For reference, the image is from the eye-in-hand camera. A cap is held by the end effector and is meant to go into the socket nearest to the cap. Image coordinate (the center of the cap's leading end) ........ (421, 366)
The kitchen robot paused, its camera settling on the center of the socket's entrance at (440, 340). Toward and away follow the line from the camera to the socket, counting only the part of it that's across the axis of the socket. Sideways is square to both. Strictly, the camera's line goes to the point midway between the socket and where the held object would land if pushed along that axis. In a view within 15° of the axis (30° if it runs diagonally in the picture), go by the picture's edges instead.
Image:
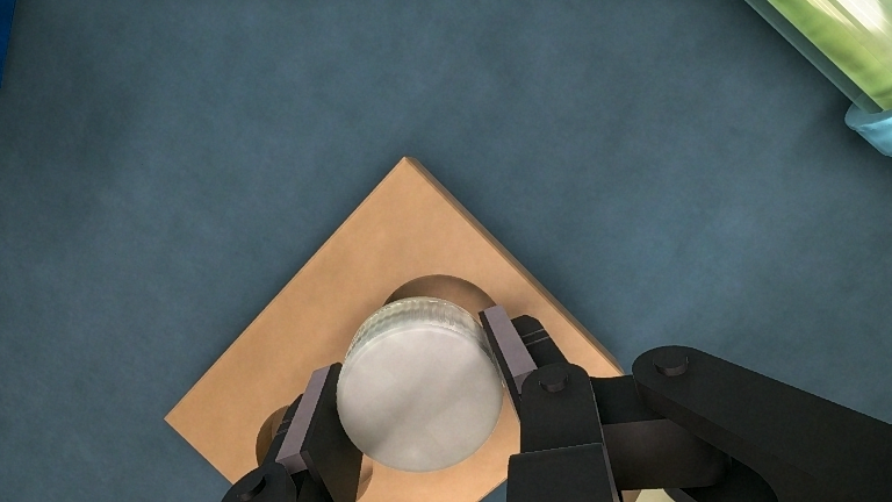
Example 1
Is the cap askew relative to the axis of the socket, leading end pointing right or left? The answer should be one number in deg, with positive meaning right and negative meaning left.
-9.9
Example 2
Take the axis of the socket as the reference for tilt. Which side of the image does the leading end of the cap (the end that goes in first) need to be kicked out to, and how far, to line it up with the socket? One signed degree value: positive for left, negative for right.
-9.9°
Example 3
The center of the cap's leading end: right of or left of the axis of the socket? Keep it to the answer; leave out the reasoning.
Left
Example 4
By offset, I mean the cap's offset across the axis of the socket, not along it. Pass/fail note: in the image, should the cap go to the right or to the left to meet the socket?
To the right
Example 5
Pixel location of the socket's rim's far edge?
(417, 397)
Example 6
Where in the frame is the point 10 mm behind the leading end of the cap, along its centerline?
(420, 384)
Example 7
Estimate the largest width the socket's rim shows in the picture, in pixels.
135
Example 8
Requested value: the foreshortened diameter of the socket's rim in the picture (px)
126
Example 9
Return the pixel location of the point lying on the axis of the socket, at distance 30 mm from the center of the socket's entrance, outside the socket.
(424, 383)
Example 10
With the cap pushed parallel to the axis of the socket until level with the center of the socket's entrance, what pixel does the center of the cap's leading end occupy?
(432, 340)
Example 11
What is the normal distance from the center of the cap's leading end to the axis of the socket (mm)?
3
